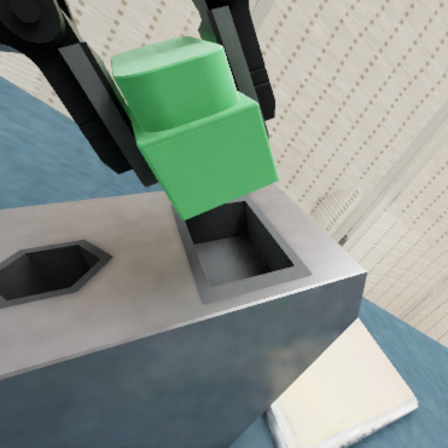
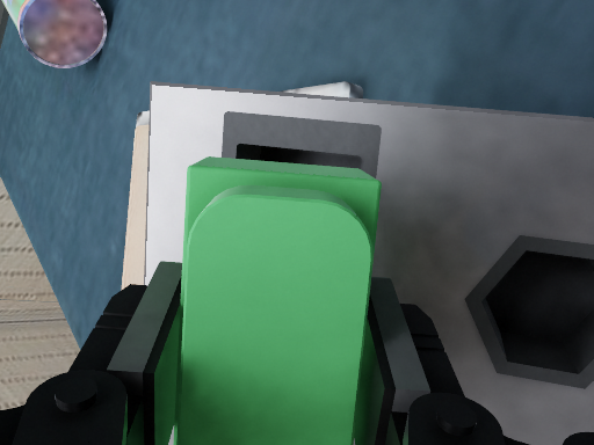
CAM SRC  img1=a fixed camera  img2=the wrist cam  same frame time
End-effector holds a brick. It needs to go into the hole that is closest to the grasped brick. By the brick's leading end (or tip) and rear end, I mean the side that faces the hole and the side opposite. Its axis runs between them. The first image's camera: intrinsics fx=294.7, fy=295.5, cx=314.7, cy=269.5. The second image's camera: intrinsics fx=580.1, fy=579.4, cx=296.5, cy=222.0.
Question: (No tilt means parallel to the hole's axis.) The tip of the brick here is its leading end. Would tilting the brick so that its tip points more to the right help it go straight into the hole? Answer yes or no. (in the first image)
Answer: no

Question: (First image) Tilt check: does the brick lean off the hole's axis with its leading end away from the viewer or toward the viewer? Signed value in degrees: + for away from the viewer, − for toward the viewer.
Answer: +4.7

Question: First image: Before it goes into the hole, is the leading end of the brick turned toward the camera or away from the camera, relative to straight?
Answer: away

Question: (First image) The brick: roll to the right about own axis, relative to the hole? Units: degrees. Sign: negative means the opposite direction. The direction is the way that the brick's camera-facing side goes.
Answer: +0.3

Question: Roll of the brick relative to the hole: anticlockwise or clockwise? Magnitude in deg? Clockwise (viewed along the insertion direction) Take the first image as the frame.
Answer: Anticlockwise, 0.3°
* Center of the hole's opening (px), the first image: (231, 234)
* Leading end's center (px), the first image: (208, 164)
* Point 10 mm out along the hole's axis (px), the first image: (228, 214)
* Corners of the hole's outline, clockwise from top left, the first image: (180, 209), (245, 200), (295, 266), (209, 287)
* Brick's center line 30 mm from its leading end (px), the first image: (167, 71)
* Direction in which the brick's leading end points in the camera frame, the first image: [0.16, 0.68, 0.71]
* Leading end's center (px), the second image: (272, 313)
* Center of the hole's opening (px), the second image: (287, 271)
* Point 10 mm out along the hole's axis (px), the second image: (277, 282)
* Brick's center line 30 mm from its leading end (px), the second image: (270, 375)
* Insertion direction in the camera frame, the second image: [0.25, -0.18, 0.95]
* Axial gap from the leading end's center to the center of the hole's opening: 31.5 mm
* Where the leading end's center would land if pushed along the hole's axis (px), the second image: (306, 274)
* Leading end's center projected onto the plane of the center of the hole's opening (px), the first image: (219, 236)

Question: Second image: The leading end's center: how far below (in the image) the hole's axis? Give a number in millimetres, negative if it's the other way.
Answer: +0.4
